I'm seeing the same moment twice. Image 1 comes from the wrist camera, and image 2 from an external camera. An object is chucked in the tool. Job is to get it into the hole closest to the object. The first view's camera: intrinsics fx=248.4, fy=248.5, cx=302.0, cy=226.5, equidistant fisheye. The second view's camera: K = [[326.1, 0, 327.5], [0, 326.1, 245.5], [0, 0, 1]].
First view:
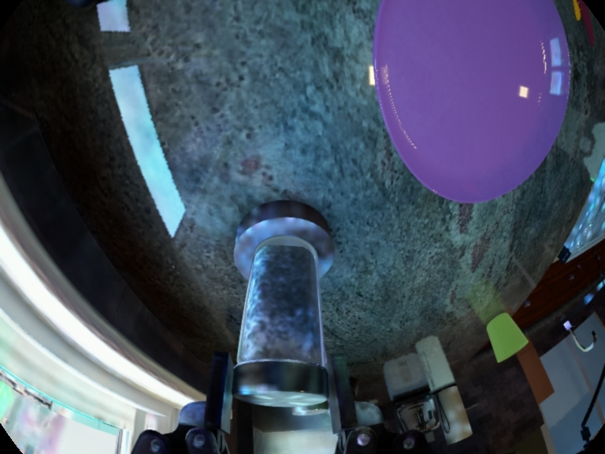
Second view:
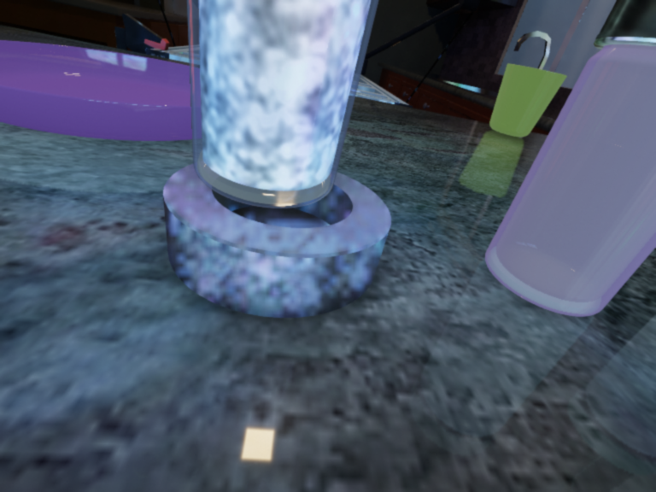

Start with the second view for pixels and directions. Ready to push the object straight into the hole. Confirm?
No. Tilt the object's tail end 5.0° further from the camera, pivoting on its leading end. Move the object 6 mm to the right and 2 mm nearer to the camera. Then push it straight in.
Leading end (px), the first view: (285,256)
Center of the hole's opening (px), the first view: (284,259)
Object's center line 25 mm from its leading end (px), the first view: (283,287)
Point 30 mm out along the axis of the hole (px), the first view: (286,294)
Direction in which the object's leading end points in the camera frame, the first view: [-0.01, -0.64, 0.77]
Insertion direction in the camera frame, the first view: [-0.10, -0.62, 0.78]
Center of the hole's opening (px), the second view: (285,192)
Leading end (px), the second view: (266,176)
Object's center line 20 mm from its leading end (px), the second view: (273,111)
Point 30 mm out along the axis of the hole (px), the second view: (298,93)
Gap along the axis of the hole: 4 mm
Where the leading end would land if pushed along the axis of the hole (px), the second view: (265,187)
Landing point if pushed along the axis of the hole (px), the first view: (285,252)
